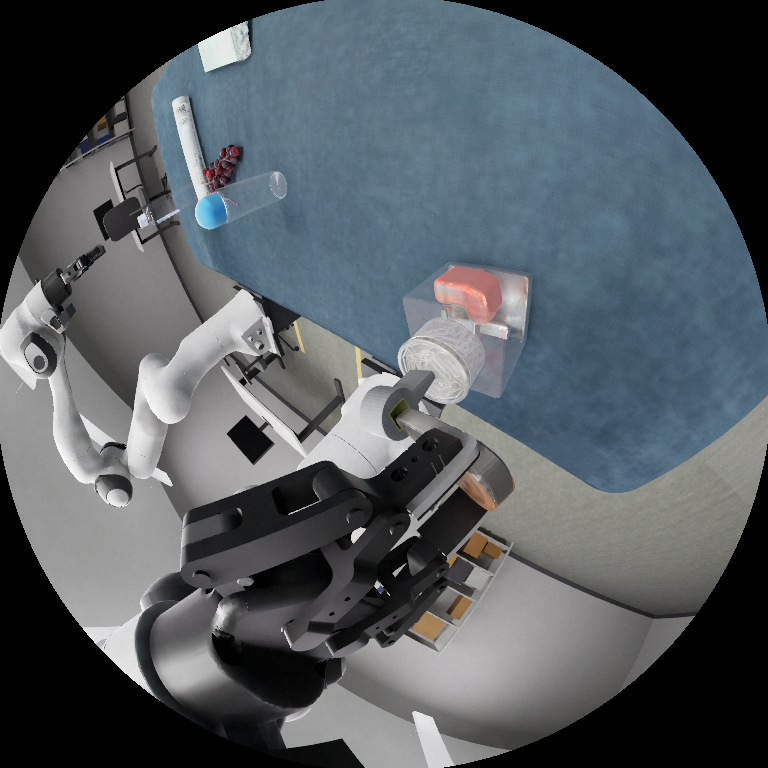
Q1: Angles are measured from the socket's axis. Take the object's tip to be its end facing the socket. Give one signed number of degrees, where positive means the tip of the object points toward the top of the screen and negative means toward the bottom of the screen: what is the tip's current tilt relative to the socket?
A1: 16.0
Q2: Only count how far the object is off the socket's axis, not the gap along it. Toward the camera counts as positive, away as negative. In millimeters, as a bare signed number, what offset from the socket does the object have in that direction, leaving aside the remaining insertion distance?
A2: 2.4
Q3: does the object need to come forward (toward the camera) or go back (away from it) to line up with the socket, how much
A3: back, 2.4 mm
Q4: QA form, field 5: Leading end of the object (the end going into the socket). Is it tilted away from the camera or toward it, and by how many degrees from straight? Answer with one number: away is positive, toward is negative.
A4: 12.2°
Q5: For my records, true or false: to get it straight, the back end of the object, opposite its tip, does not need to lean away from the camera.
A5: False
